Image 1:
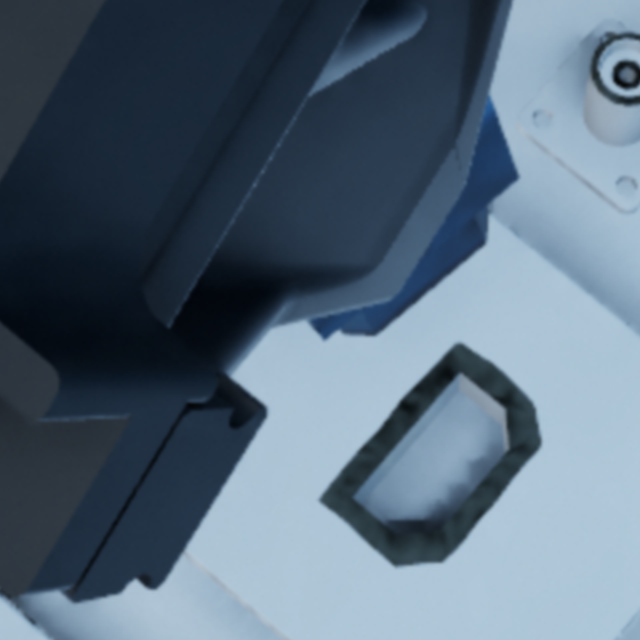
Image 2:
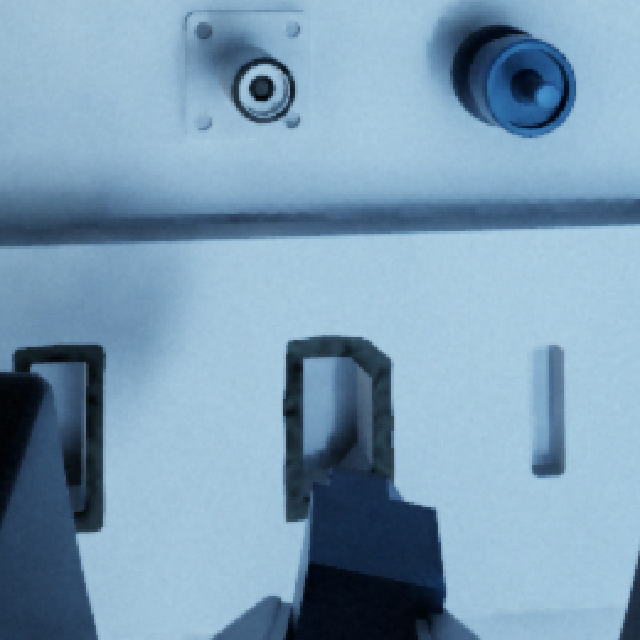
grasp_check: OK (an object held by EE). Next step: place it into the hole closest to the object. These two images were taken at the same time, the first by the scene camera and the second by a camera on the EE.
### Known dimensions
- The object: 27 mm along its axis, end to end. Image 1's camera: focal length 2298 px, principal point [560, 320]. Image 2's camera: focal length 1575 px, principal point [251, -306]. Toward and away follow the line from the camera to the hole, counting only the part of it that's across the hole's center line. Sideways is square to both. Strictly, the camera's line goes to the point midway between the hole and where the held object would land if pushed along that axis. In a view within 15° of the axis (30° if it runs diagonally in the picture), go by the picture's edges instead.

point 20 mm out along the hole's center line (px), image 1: [440, 423]
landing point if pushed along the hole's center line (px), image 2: [277, 394]
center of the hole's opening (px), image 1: [440, 460]
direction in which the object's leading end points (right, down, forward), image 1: [0.13, 0.35, 0.93]
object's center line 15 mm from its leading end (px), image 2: [355, 630]

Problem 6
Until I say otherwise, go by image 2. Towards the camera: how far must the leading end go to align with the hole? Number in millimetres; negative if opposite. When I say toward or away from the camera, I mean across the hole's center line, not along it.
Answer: -8.1

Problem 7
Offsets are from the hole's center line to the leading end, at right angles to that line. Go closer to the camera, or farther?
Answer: Farther.
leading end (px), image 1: [403, 259]
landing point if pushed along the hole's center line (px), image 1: [409, 379]
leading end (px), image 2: [355, 554]

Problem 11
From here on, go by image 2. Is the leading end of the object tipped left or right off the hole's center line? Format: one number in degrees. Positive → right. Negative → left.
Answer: 11.6

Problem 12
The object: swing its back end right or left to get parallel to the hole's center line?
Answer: right
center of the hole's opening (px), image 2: [339, 427]
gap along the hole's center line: 48.5 mm

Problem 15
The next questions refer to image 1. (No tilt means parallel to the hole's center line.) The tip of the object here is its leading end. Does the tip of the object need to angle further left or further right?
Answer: Further left

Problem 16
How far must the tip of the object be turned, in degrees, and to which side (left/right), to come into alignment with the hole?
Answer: 10.5 degrees, left
